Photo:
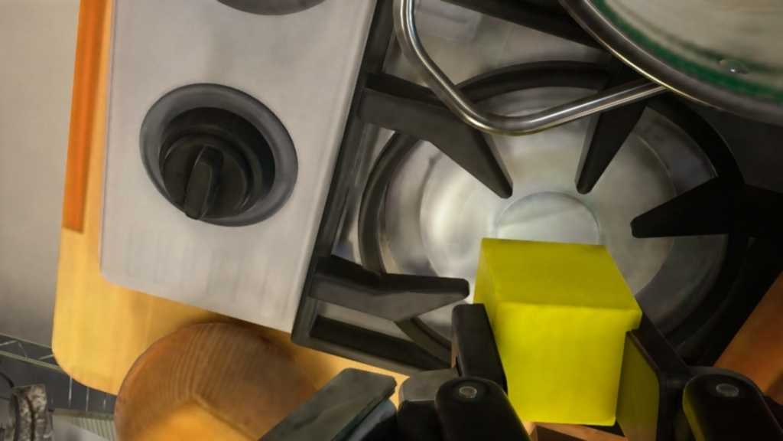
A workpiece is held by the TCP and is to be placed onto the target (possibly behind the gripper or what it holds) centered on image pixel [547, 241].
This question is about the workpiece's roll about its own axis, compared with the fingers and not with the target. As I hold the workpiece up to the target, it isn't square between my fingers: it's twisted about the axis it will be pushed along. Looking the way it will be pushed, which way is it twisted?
Clockwise
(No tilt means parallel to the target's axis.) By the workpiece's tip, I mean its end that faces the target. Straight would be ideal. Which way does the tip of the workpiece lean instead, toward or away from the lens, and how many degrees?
Away from the lens, 6°
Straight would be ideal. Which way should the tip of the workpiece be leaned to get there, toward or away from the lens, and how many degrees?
Toward the lens, 6°
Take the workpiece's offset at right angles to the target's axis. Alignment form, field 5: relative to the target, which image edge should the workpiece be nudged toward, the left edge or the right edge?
Right edge
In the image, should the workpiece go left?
No
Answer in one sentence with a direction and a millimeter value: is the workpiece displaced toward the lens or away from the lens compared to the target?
It is displaced 18 mm toward the lens.
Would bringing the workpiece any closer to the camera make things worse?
Yes
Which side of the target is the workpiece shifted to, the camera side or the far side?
The camera side, 18 mm.
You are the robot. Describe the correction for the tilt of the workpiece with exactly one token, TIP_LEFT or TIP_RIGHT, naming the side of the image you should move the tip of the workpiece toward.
TIP_RIGHT
